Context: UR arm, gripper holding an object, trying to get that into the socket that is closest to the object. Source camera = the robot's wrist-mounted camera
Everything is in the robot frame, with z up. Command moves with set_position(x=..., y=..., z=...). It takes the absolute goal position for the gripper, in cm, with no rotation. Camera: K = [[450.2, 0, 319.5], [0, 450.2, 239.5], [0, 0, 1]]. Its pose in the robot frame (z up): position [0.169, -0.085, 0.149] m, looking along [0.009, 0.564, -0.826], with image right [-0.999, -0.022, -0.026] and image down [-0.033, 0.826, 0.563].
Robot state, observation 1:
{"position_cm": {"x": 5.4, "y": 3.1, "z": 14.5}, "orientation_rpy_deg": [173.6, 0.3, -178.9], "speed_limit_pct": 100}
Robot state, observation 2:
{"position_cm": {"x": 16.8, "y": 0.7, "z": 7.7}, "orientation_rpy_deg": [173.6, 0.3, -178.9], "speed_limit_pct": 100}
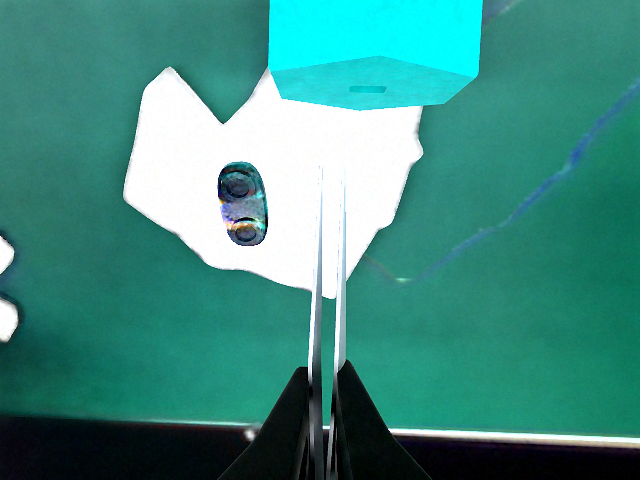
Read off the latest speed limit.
100%
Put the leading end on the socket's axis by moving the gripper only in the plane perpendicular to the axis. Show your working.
Now at {"x": 16.8, "y": 0.7, "z": 7.7}
Move by {"x": -0.7, "y": 0.0, "z": 0.1}
x: 16.8 - 0.7 = 16.1
y: 0.7 + 0.0 = 0.7
z: 7.7 + 0.1 = 7.8
Final answer: set_position(x=16.1, y=0.7, z=7.8)
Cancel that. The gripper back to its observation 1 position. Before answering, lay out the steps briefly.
Now at {"x": 16.8, "y": 0.7, "z": 7.7}
Move by {"x": -11.4, "y": 2.4, "z": 6.8}
x: 16.8 - 11.4 = 5.4
y: 0.7 + 2.4 = 3.1
z: 7.7 + 6.8 = 14.5
Final answer: set_position(x=5.4, y=3.1, z=14.5)
